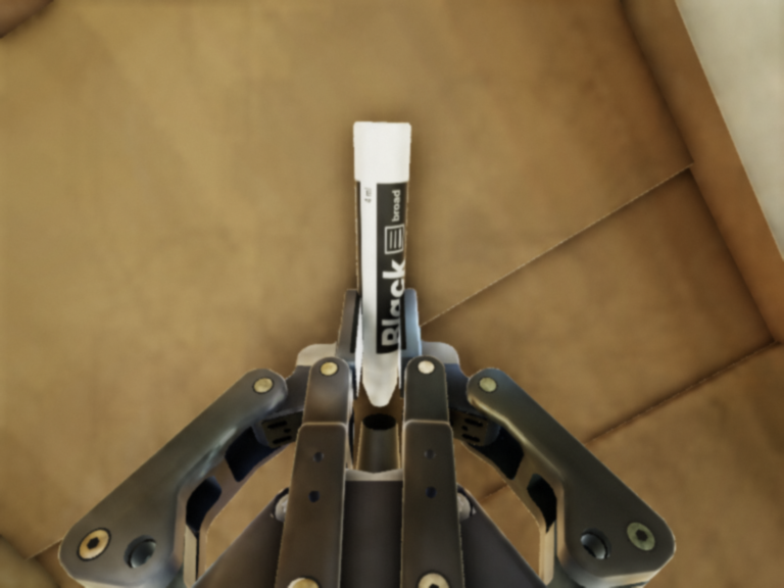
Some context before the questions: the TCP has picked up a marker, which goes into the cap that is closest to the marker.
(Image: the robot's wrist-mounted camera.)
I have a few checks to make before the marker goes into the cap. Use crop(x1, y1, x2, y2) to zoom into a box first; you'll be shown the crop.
crop(290, 250, 490, 450)
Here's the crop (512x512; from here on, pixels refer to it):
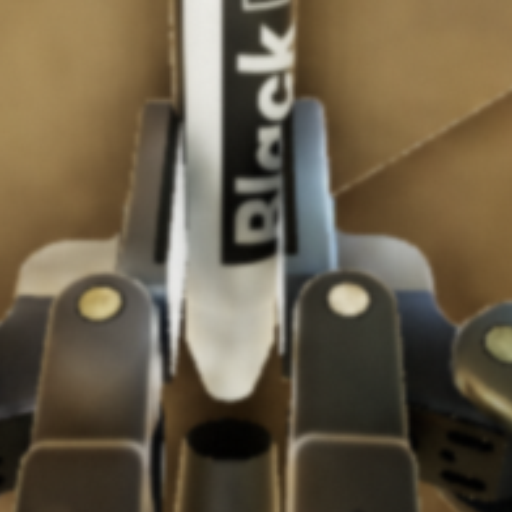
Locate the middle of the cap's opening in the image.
(229, 440)
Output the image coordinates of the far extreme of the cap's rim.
(229, 420)
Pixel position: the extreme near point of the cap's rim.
(228, 462)
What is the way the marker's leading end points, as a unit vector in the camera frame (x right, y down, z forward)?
[-0.02, 0.92, 0.40]
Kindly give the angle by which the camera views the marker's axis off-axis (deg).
52°
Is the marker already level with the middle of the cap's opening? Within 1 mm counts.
No
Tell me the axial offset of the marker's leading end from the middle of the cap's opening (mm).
8.9 mm
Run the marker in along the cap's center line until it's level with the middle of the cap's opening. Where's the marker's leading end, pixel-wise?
(228, 434)
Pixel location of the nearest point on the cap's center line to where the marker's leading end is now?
(230, 390)
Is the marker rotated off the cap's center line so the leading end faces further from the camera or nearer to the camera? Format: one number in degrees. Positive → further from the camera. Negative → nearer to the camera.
+14
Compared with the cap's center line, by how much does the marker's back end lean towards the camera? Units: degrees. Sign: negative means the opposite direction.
+14
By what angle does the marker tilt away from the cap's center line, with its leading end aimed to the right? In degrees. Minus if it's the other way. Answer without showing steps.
+1
